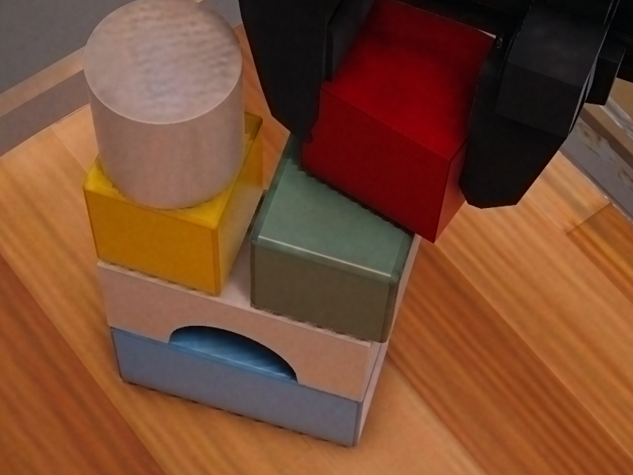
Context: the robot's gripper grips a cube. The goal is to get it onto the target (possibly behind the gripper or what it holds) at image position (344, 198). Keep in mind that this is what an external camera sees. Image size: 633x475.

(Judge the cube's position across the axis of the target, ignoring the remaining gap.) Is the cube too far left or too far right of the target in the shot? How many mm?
Right, 10.8 mm
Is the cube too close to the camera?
No.
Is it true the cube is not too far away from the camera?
No
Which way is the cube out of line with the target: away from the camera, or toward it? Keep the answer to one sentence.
It is out of line away from the camera.
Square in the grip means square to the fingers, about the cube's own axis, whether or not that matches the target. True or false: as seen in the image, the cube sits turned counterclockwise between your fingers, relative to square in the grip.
False
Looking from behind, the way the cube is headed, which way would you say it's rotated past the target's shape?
Clockwise.
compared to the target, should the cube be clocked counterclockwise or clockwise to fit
counterclockwise
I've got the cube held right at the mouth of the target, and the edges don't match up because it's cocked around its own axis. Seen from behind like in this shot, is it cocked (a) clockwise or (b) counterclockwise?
a
